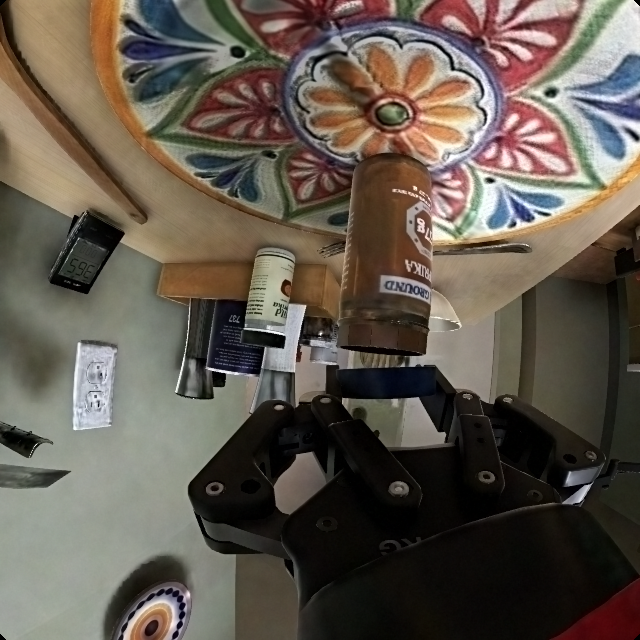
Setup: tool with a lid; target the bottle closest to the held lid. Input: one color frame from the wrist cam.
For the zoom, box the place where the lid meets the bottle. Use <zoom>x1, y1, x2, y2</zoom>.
<zoom>300, 270, 470, 440</zoom>
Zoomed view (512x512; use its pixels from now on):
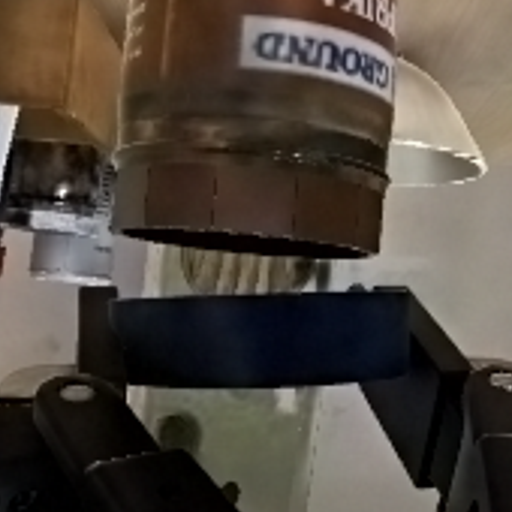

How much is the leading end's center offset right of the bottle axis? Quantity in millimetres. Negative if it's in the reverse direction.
3.5

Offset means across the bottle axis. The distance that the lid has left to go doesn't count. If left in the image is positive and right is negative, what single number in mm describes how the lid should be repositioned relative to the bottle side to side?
+3.5 mm

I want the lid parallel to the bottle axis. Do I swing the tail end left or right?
left

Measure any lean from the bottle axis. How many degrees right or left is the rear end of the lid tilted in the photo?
7° right.
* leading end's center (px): (259, 297)
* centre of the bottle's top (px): (243, 246)
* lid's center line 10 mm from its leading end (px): (260, 356)
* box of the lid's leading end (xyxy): [108, 290, 410, 301]
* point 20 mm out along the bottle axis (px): (229, 367)
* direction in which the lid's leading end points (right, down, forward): [0.00, -0.98, 0.18]
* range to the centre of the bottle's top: 15.4 cm
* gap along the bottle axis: 8.0 mm
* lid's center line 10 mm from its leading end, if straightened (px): (252, 356)
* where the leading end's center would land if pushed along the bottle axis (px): (264, 249)
